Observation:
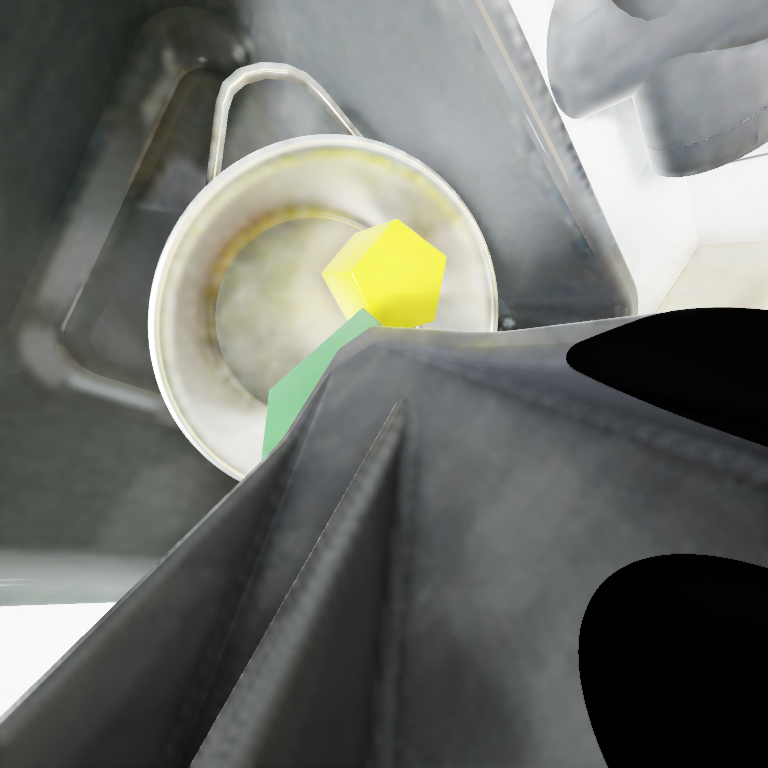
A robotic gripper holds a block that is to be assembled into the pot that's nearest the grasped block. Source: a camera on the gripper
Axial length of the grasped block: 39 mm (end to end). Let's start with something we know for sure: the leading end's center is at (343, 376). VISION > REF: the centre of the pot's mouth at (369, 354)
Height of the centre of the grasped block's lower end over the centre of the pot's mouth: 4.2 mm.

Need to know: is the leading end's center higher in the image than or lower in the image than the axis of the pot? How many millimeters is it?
5 mm lower
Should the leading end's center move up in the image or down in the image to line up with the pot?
up
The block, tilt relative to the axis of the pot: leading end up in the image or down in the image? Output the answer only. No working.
up
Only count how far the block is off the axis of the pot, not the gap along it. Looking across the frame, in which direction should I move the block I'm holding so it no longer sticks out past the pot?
To the right.
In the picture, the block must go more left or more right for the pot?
More right
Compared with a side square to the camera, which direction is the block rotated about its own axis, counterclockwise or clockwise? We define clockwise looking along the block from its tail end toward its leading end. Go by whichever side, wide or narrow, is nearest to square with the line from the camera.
counterclockwise
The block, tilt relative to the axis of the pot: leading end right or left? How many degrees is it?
7.9 deg right
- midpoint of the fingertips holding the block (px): (396, 373)
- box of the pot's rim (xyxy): [161, 147, 493, 494]
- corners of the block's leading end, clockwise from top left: (268, 390), (362, 306), (409, 363), (326, 435)
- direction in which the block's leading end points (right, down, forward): [-0.31, -0.42, 0.85]
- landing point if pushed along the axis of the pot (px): (339, 372)
